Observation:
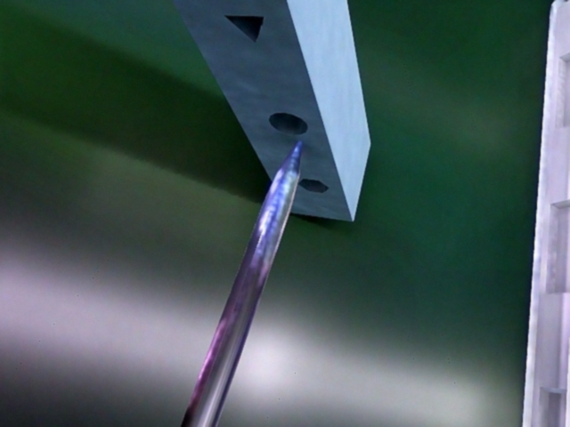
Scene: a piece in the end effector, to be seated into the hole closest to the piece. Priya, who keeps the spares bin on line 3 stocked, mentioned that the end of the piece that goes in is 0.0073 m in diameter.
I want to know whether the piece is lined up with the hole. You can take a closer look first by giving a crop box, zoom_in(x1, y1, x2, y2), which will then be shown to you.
zoom_in(240, 90, 380, 230)
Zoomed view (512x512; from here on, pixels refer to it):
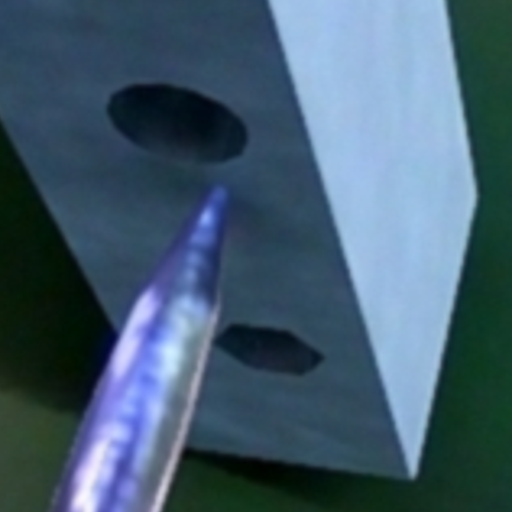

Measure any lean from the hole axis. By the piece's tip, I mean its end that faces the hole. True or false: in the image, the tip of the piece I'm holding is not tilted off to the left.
True

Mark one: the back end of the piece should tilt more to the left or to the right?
right

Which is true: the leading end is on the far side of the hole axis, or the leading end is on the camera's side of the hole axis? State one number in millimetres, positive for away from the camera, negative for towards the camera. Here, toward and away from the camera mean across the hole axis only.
9

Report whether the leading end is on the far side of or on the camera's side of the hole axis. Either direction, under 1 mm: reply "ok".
Far side

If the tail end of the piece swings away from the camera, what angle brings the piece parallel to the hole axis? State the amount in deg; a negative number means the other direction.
7

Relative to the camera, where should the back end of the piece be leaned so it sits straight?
Away from the camera

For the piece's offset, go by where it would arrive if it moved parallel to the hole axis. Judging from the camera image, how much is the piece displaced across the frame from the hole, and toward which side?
5 mm toward the right

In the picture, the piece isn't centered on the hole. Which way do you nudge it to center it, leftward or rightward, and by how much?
Leftward, 5 mm

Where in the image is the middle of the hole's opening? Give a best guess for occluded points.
(177, 124)

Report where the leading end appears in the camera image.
(218, 192)

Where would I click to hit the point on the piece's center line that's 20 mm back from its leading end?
(152, 378)

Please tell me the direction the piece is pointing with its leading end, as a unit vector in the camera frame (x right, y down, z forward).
[0.29, -0.84, 0.45]

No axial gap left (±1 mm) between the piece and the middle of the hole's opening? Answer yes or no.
Yes

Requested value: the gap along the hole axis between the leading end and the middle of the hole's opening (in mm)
0

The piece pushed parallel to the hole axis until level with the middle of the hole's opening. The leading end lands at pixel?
(219, 187)

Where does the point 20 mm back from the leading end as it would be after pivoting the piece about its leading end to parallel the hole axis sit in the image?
(163, 393)

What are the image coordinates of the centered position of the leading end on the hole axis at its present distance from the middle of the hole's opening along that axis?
(176, 129)

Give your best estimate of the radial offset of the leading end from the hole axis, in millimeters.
10
